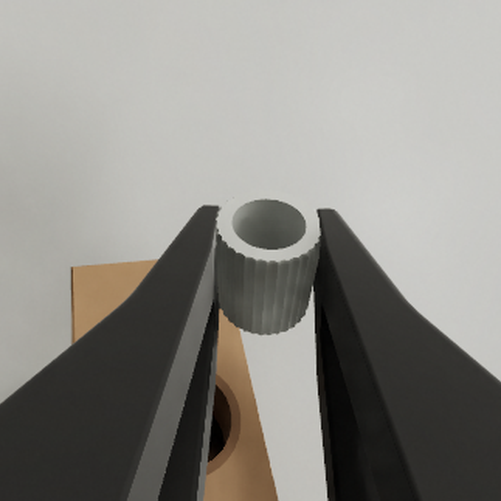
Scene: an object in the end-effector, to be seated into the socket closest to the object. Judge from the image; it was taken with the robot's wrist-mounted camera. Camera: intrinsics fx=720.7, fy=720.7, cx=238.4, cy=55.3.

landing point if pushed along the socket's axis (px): (241, 380)
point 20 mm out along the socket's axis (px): (195, 353)
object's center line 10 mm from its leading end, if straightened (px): (273, 262)

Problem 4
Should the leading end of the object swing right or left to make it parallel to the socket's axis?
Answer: left
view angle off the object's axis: 43 degrees
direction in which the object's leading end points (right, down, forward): [-0.04, 0.88, 0.47]
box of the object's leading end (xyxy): [217, 268, 307, 338]
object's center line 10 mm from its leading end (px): (266, 254)
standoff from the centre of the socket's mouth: 23.9 mm
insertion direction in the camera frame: [-0.14, 0.79, 0.60]
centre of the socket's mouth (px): (183, 417)
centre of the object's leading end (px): (262, 301)

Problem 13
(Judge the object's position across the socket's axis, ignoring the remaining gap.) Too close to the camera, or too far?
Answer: Too far.
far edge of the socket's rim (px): (194, 372)

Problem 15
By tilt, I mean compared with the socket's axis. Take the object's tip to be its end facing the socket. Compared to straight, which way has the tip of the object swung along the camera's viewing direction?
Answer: Toward the camera
